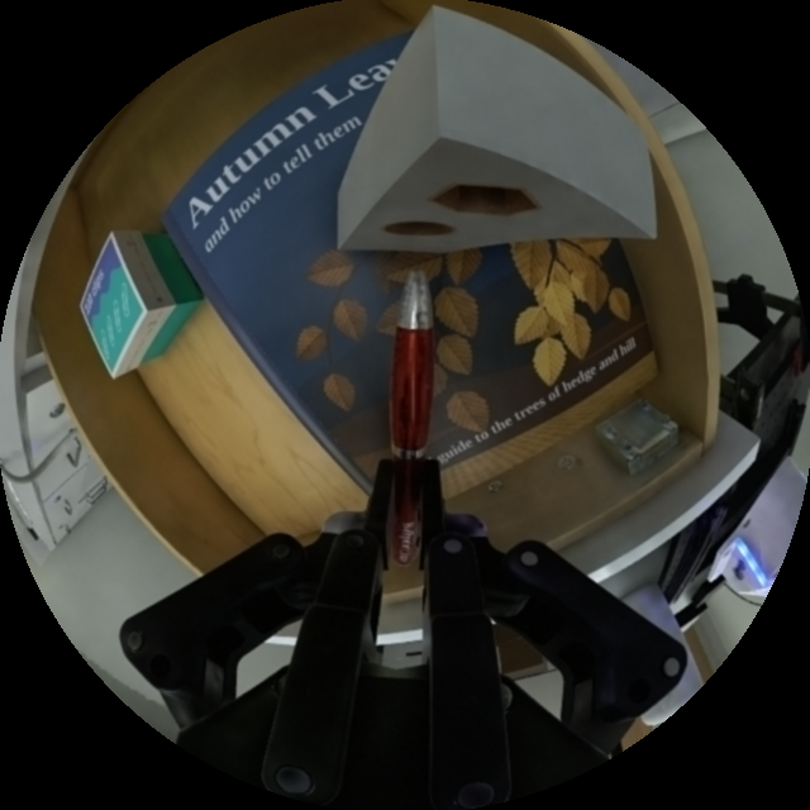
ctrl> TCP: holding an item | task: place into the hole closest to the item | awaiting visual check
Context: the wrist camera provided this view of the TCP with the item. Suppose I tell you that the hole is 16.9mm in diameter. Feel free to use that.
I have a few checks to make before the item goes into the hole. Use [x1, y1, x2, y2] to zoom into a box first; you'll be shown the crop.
[300, 180, 550, 430]
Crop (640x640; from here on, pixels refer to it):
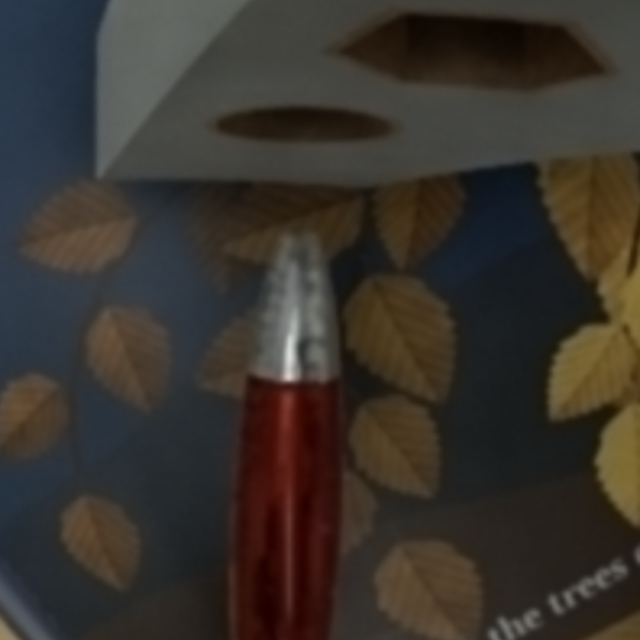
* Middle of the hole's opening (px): (304, 126)
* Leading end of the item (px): (299, 232)
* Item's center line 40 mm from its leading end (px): (284, 576)
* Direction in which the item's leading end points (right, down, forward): [0.03, -0.88, -0.48]
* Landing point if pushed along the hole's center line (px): (300, 135)

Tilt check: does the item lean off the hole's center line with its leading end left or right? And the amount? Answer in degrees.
Right, 2°

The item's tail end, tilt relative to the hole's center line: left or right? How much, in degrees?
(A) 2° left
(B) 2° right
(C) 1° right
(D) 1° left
A

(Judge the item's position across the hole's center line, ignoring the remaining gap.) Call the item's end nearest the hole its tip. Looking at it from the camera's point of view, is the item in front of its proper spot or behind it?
behind

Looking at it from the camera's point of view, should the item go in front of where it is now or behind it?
front
